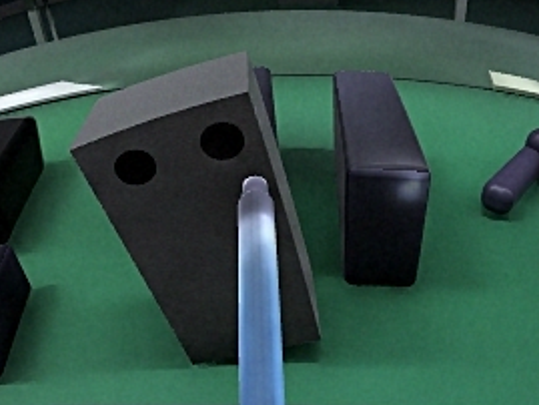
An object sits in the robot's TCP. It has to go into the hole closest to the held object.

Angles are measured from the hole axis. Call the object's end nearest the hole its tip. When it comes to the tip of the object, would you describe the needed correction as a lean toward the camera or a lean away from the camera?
Away
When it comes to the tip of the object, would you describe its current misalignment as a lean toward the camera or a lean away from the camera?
Toward
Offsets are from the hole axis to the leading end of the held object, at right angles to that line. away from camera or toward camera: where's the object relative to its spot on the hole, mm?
toward camera, 2 mm
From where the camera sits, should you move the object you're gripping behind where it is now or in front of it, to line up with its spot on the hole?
Behind
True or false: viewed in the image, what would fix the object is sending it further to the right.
False
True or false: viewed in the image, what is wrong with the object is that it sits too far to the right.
True
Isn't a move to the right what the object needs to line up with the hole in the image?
No
